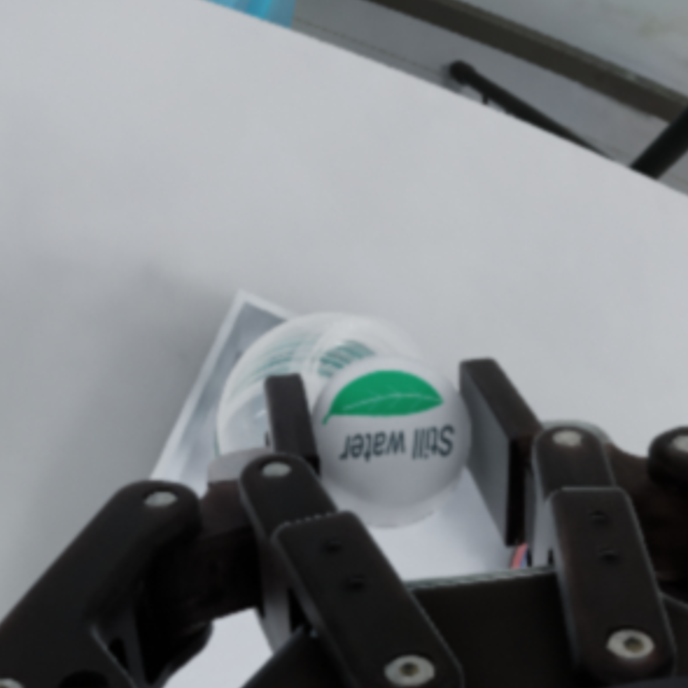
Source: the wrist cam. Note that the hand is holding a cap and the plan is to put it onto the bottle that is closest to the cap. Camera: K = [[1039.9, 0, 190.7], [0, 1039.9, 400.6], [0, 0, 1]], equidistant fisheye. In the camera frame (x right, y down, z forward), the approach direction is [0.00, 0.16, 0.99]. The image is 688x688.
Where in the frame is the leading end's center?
(384, 453)

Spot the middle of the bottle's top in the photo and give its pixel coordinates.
(367, 372)

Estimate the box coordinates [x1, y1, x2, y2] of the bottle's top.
[309, 315, 424, 431]

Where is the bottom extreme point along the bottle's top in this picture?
(369, 431)

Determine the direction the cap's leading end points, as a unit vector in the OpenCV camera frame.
[0.08, 0.37, 0.93]

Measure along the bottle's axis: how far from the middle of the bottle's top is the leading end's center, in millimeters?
Unclear when looking along the axis: roughly 0 to 24 mm. A look from the side would help.

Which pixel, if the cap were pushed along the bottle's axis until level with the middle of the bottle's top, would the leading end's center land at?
(377, 457)

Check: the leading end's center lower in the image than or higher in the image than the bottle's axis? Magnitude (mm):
Lower, 18.4 mm

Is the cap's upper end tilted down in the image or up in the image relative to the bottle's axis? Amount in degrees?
Up, 12 degrees

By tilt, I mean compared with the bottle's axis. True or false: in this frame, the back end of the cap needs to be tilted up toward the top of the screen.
False
